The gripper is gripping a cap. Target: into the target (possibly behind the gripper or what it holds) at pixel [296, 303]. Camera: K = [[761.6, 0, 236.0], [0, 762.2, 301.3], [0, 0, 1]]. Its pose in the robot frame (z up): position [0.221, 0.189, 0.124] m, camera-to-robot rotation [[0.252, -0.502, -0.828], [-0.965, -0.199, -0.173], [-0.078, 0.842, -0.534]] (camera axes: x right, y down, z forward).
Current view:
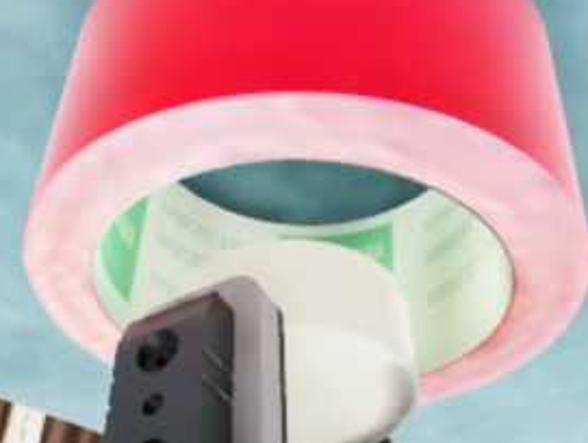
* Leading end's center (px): [290, 316]
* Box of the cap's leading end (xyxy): [175, 235, 406, 379]
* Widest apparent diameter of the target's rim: 423 px
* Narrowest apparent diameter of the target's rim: 231 px
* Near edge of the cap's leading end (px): [292, 235]
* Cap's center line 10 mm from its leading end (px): [290, 362]
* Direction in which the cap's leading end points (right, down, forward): [0.03, -0.78, 0.63]
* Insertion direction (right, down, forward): [0.08, -0.84, 0.53]
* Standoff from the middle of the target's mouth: 4.7 mm
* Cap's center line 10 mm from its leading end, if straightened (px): [287, 366]
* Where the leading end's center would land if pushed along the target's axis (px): [291, 293]
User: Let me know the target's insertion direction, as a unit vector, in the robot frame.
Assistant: [0.00, 0.00, -1.00]
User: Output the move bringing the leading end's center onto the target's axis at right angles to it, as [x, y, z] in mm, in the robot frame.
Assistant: [-2.8, -2.0, 0.0]
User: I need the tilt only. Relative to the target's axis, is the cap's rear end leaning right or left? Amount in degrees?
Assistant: 3 degrees right
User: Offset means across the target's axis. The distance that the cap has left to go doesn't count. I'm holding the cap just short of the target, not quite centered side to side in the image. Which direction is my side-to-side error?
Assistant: Leftward.
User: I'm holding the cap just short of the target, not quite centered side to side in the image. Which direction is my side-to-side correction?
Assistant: Rightward.
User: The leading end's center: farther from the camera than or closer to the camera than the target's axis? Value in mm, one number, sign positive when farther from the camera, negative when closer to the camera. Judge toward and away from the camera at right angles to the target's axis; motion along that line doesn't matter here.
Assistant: -3.2
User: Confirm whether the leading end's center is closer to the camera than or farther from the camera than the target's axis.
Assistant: Closer
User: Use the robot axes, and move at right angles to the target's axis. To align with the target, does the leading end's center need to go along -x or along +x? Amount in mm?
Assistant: 2.8 mm -x
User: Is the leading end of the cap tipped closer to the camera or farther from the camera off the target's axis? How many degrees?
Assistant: 7 degrees farther
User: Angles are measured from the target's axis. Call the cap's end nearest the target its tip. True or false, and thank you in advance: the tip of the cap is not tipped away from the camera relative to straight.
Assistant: False
